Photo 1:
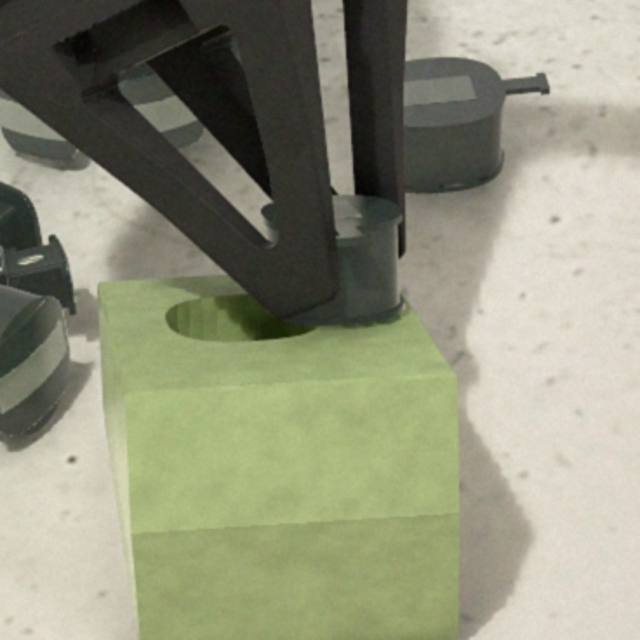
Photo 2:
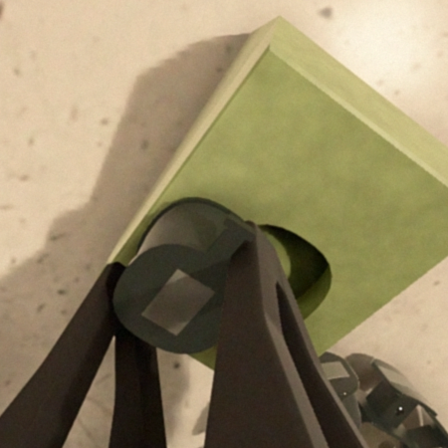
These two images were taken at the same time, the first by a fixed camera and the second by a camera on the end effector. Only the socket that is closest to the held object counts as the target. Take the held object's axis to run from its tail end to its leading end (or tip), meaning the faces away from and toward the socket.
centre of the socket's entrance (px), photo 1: [243, 317]
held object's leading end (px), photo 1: [333, 306]
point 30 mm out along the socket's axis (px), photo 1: [238, 175]
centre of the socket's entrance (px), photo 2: [261, 284]
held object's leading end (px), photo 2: [196, 252]
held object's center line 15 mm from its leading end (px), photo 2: [182, 289]
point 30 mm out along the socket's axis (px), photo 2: [247, 368]
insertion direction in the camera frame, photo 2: [0.19, -0.56, 0.80]
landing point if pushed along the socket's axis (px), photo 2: [196, 251]
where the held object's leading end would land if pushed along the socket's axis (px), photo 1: [334, 308]
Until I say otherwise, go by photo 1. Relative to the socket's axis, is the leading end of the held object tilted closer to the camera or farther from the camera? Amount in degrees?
1.6° closer
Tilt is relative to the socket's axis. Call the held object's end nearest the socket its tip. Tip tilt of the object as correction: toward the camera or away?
As correction, the tip should be tilted 1.6° away from the camera.
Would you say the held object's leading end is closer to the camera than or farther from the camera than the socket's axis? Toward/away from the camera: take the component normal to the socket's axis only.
farther
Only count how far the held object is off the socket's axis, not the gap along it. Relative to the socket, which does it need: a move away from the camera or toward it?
toward
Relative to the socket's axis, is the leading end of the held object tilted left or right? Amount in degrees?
0.3° right
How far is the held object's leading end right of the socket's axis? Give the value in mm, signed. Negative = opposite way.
+18.7
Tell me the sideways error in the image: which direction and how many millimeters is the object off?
Right, 18.7 mm
